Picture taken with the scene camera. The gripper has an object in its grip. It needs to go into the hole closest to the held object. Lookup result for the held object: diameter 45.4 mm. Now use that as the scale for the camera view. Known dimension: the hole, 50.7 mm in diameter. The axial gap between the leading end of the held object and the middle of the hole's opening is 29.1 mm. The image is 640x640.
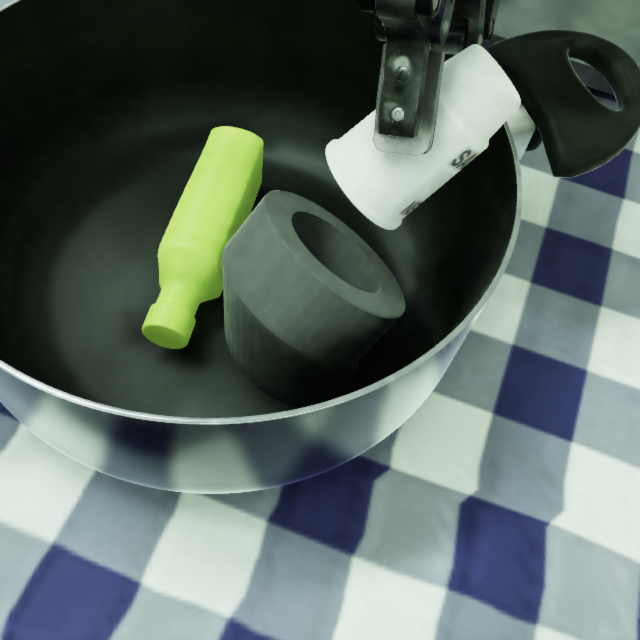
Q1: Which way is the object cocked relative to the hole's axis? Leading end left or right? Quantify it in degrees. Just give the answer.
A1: 9.6° left
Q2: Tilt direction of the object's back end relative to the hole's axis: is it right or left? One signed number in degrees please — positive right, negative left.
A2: 9.6
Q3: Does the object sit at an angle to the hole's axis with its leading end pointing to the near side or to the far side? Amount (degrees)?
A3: 5.7° to the far side
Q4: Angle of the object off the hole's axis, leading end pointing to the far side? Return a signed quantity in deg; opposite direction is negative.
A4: 5.7
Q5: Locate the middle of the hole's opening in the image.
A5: [337, 251]
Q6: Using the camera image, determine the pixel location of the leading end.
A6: [362, 186]
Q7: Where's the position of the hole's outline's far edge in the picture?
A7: [348, 237]
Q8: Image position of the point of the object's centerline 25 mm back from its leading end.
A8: [408, 148]
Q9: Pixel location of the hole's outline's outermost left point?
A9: [293, 213]
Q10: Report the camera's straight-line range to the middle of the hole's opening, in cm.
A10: 31.4 cm
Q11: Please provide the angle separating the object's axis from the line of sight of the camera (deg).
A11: 70.9
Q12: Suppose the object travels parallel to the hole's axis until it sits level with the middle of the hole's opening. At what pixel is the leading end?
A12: [320, 236]
